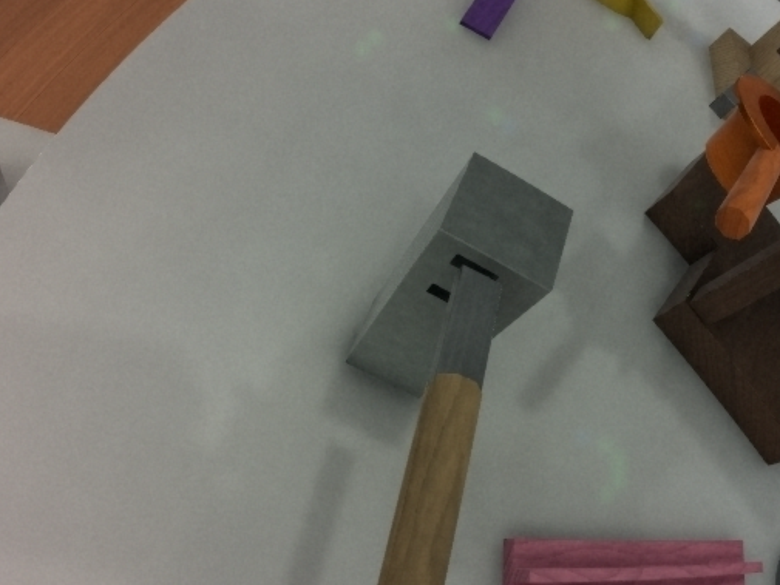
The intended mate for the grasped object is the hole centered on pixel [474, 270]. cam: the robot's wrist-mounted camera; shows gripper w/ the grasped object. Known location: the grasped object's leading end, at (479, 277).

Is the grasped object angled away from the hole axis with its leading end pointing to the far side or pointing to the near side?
Far side

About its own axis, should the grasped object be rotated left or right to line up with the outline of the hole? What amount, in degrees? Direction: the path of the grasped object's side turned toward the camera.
Left, 3 degrees

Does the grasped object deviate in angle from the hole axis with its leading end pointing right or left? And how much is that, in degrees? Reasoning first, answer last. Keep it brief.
Leading end at (479, 277)
50 mm back along its center line: (431, 494)
If it were straight, that would be at (401, 492)
The difference has a component of 27.8 px right
At about 5.66 px/mm, that's 27.8 / 5.66 = 4.9 mm
Its back end leans asin(4.9 / 50) = 6° that way, so its leading end points left
Answer: Left, 6 degrees

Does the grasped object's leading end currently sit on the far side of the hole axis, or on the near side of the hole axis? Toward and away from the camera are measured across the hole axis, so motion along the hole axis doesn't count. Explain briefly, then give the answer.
Leading end at (479, 277), hole at (474, 270)
Gap along the axis ≈ 6.9 mm
Pushed straight in, it lands at (487, 254)
Its miss has a component of 19.1 px to the near side
Scale that way ≈ 2.66 px/mm
Offset = 19.1 / 2.66 = 7.2 mm
Answer: Near side

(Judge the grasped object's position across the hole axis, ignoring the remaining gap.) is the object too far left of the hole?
no

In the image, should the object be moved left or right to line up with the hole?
Left
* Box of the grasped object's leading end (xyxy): [455, 263, 502, 291]
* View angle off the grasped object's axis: 49 degrees
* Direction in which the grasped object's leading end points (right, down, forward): [0.19, -0.85, 0.49]
